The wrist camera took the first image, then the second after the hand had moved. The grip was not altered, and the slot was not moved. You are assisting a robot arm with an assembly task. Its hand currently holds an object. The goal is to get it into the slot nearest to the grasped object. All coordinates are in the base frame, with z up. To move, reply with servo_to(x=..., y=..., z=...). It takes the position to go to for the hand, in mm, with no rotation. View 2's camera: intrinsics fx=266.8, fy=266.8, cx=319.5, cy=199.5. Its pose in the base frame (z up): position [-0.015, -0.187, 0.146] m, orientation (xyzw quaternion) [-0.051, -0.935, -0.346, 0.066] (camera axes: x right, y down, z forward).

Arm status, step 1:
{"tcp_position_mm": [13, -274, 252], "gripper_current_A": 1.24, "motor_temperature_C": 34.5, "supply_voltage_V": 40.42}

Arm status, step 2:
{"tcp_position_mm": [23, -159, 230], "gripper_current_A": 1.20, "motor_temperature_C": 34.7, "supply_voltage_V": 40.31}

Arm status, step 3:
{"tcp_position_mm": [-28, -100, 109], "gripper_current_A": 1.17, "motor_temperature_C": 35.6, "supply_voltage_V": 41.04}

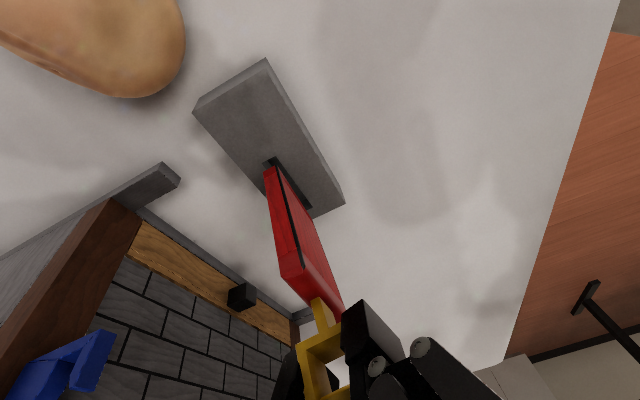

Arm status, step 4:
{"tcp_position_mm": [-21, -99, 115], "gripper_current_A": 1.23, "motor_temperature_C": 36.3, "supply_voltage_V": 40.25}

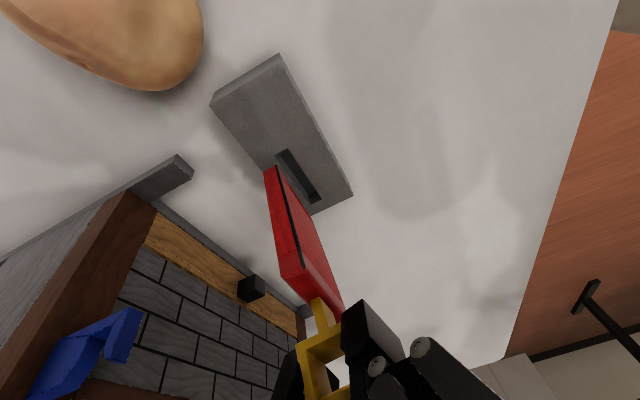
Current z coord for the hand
115 mm
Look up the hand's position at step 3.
[-28, -100, 109]
